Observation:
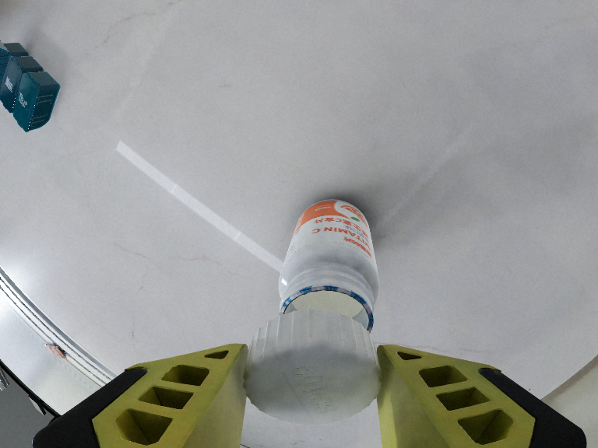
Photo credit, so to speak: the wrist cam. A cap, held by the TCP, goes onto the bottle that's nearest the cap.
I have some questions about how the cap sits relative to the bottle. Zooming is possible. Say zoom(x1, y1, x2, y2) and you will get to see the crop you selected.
zoom(220, 230, 420, 430)
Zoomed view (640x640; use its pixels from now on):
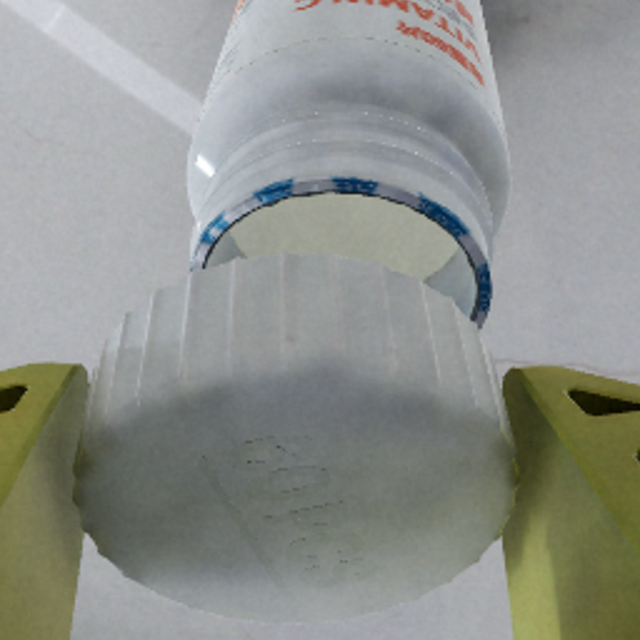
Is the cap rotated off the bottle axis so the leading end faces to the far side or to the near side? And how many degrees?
Far side, 5 deg
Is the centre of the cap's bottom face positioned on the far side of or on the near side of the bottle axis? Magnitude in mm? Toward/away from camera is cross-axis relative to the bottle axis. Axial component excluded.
Far side, 0.8 mm
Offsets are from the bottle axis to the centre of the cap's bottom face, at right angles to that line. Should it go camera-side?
Yes.
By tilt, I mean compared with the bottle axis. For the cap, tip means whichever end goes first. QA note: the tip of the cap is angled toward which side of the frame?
Left
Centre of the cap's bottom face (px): (294, 407)
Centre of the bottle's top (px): (339, 300)
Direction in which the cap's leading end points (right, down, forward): [0.02, -0.35, 0.94]
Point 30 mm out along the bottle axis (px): (318, 516)
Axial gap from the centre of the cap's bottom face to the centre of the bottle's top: 16.0 mm
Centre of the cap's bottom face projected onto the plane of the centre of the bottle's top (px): (307, 302)
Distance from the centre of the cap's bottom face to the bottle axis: 3.7 mm
